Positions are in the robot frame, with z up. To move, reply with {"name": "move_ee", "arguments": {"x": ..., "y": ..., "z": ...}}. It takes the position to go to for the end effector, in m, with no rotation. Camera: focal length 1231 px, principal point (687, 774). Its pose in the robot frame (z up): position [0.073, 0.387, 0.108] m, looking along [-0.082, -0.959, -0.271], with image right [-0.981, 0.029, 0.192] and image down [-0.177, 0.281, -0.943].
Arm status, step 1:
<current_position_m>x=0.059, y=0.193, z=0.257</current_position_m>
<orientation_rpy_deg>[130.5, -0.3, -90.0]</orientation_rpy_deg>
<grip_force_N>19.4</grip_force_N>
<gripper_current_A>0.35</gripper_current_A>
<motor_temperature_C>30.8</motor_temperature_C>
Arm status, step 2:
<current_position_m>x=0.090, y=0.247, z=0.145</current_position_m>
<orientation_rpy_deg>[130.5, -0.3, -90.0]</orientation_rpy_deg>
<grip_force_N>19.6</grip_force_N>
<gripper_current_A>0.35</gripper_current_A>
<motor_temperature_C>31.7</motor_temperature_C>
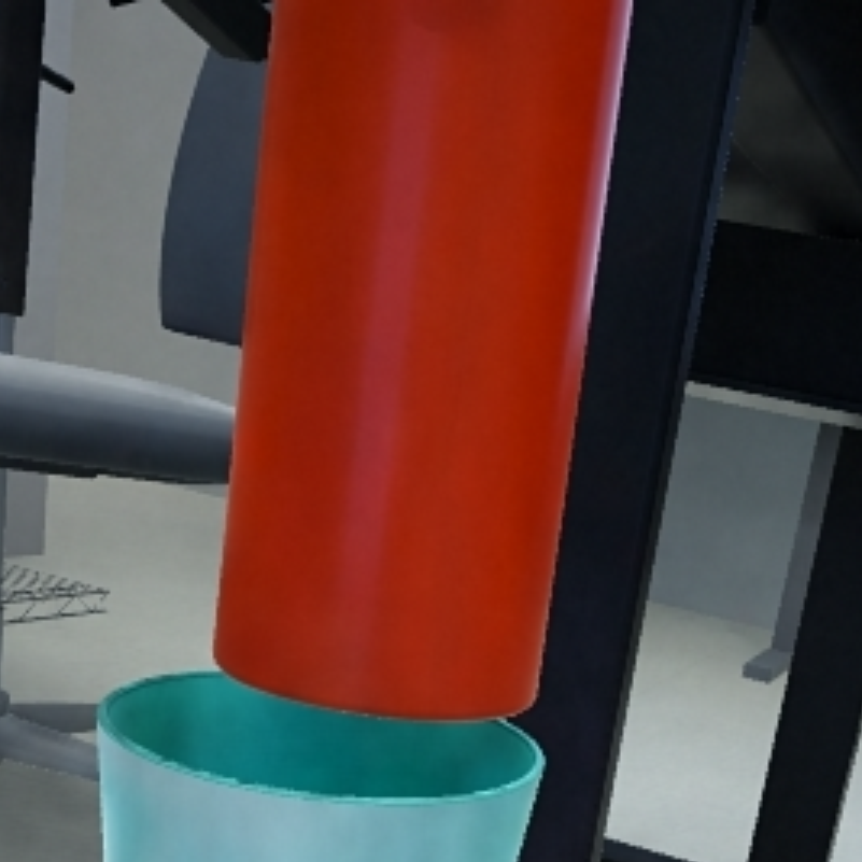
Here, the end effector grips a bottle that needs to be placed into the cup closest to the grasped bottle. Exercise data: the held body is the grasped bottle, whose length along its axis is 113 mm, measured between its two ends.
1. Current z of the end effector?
0.145
